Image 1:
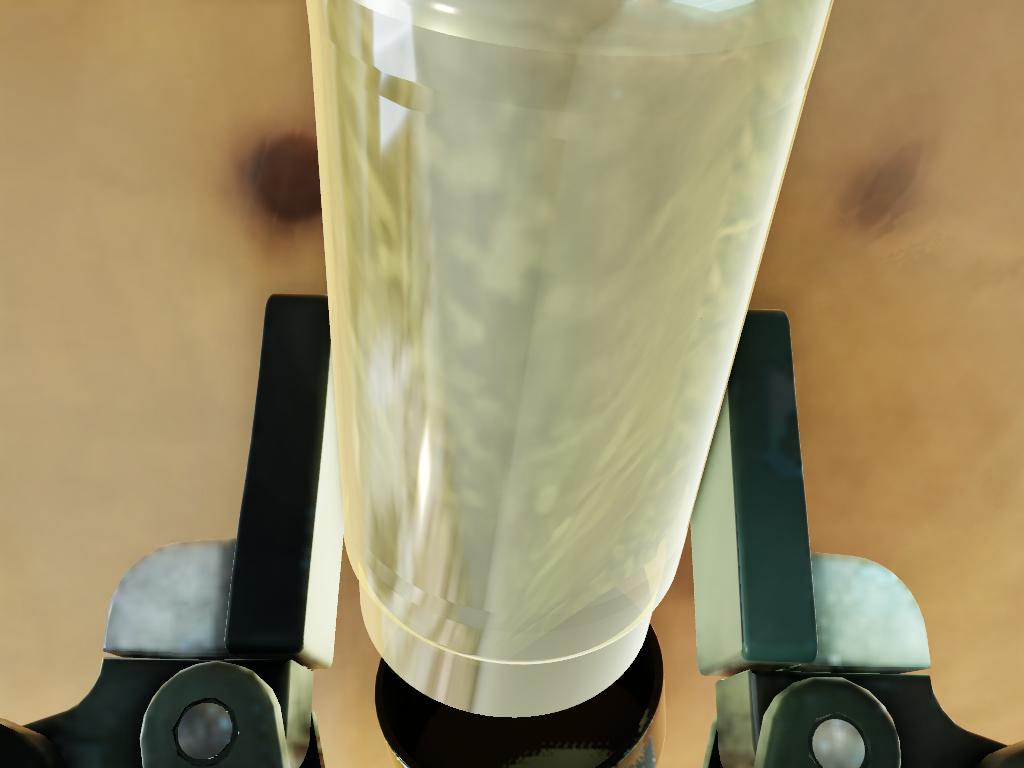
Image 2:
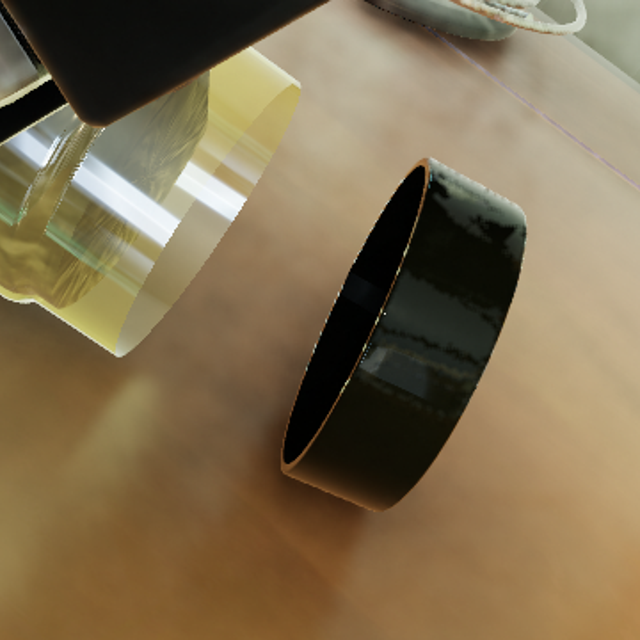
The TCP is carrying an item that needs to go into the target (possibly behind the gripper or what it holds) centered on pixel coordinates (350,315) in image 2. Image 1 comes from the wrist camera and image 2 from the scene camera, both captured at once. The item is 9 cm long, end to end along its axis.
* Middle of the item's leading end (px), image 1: [506, 585]
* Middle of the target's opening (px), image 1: [517, 667]
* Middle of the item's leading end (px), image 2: [209, 222]
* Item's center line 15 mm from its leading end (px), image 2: [103, 147]
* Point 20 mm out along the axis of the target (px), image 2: [203, 245]
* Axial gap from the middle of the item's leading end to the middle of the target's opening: 20 mm
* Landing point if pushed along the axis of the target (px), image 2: [360, 295]
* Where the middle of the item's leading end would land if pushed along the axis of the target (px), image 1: [524, 680]
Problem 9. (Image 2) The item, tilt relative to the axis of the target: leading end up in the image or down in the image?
Down
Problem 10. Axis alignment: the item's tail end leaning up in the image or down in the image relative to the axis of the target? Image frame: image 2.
Up
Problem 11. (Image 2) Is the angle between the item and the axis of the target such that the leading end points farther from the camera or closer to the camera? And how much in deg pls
Closer, 7 degrees
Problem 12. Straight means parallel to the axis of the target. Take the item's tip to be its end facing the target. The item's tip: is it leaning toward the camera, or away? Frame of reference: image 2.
toward
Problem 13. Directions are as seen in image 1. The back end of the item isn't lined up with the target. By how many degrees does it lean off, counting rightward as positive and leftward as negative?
+10°
